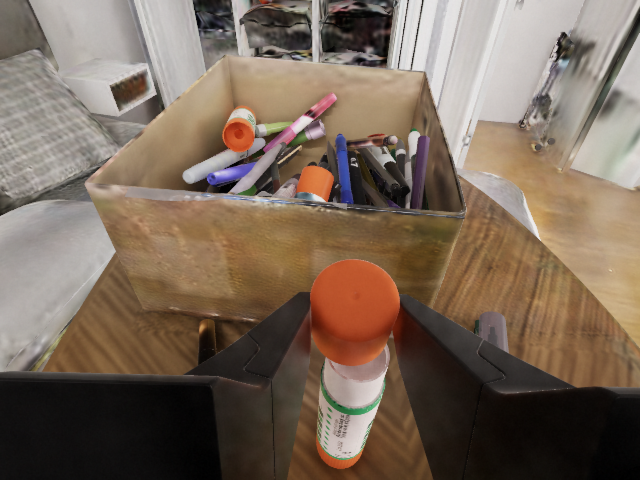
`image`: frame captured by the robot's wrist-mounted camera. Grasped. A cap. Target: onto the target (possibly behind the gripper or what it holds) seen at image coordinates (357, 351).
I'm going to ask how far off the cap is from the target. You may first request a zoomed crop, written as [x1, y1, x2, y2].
[240, 250, 440, 450]
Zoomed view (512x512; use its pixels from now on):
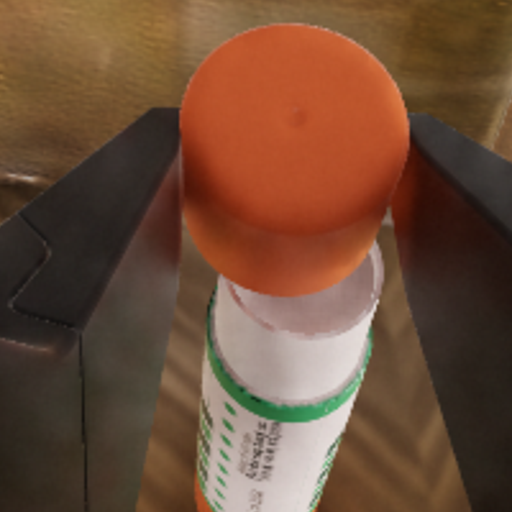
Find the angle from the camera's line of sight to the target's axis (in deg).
30°
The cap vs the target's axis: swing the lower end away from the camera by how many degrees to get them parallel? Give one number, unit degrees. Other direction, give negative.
-12
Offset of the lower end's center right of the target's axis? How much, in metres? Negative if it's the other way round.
-0.0043
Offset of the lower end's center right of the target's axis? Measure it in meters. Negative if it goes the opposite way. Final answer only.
-0.0043
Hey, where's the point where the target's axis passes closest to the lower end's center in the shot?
(313, 203)
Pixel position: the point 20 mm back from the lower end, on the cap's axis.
(292, 128)
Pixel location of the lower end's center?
(281, 196)
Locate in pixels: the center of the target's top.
(301, 260)
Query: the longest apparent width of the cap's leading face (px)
200 px
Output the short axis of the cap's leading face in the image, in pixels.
187 px
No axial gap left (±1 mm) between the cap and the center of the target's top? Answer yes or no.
no
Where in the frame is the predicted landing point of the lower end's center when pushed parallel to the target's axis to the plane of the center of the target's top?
(272, 254)
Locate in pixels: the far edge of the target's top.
(313, 192)
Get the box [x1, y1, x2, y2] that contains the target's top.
[220, 190, 383, 340]
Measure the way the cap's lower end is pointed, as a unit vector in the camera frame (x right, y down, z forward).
[0.01, 0.58, 0.81]
